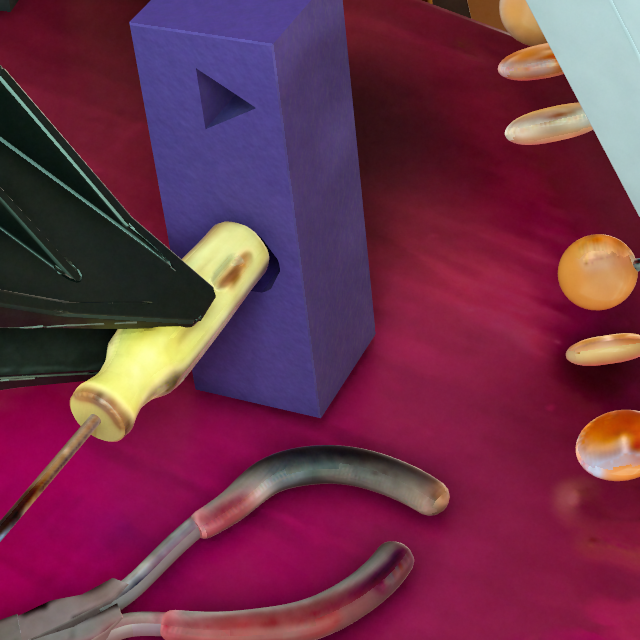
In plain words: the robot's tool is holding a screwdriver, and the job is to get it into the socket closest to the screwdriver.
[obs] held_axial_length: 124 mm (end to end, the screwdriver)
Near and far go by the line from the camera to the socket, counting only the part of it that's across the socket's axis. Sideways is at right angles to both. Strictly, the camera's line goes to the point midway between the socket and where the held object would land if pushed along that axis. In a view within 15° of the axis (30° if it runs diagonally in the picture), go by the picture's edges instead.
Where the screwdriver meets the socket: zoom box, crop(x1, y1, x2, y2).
crop(60, 120, 400, 460)
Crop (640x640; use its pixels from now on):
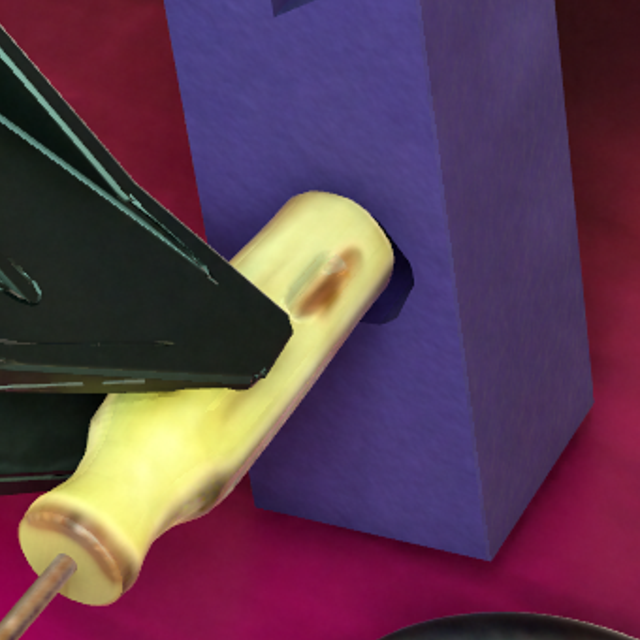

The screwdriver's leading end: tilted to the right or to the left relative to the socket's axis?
right

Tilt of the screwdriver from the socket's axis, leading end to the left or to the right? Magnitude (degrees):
2 degrees right

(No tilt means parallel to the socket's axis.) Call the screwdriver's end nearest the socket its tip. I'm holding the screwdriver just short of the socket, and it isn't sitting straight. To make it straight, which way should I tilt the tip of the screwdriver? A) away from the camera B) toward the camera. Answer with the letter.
A

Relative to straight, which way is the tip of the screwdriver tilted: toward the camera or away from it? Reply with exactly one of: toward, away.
toward

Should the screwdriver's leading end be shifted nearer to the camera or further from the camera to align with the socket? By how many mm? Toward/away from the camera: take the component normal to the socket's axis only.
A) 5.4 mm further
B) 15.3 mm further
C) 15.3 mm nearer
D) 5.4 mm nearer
A

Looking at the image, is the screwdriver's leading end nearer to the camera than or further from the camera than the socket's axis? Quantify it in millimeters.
5.4 mm nearer
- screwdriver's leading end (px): (342,237)
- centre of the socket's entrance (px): (344,263)
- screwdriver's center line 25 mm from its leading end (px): (245,352)
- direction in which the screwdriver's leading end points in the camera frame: [0.48, -0.62, 0.62]
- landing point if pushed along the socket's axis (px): (348,230)
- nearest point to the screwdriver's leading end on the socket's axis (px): (338,270)
